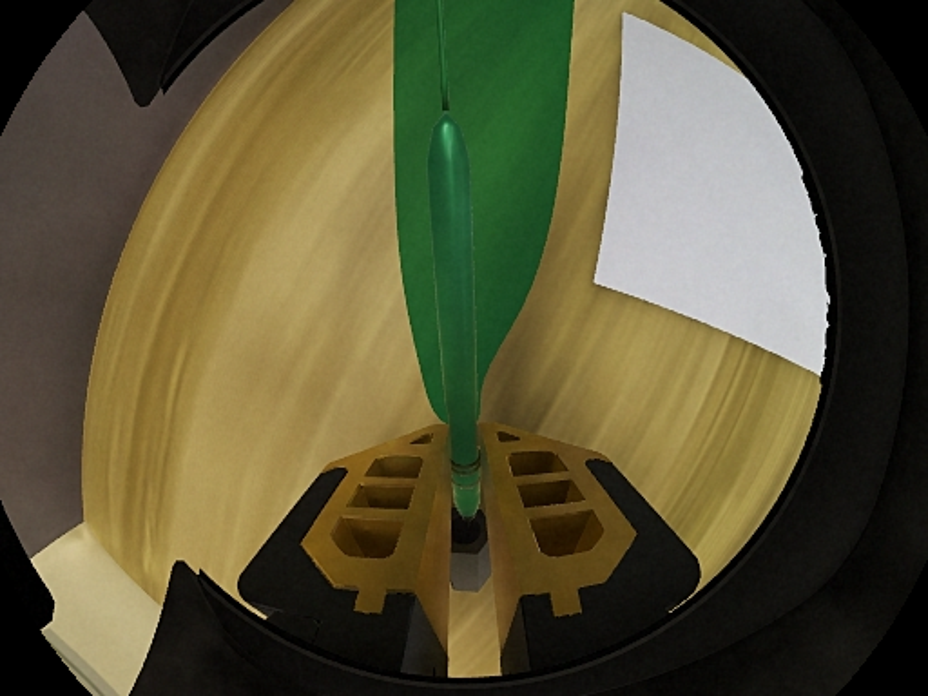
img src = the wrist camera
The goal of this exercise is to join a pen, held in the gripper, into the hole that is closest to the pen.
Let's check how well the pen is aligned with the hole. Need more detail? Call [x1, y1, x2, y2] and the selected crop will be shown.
[350, 410, 540, 600]
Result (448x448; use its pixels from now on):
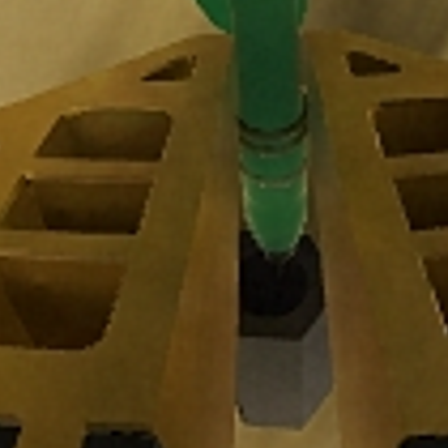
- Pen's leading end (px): (279, 260)
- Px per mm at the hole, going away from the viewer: 5.5
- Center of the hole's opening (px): (269, 283)
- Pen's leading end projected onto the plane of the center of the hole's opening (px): (279, 264)
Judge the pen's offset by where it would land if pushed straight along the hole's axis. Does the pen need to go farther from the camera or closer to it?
Closer to the camera, by 3.4 mm.
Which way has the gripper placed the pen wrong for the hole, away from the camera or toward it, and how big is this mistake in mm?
Away from the camera, 3.4 mm.
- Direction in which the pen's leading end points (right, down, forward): [0.04, 0.83, 0.56]
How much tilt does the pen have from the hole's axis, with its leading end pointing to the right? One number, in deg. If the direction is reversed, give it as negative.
0.1
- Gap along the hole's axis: 0.0013 m
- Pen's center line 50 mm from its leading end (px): (266, 55)
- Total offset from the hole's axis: 0.0038 m
